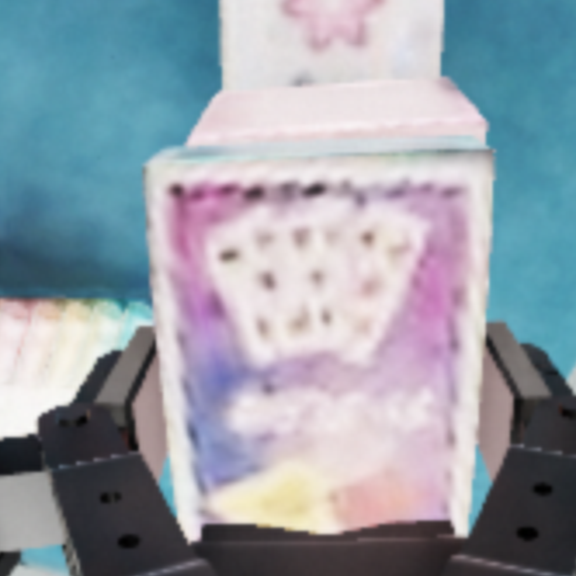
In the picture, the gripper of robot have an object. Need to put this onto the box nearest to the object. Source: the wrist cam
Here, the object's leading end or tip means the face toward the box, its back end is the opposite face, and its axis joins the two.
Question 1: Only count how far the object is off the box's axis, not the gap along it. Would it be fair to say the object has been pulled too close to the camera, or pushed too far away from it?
pulled
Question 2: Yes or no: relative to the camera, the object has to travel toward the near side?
No
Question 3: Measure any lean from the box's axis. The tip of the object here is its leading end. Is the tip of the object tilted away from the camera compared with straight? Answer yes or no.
yes
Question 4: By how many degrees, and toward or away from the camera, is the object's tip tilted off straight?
7.6 degrees, away from the camera.
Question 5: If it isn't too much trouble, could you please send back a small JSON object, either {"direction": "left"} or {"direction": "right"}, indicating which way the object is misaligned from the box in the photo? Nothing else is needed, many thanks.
{"direction": "left"}
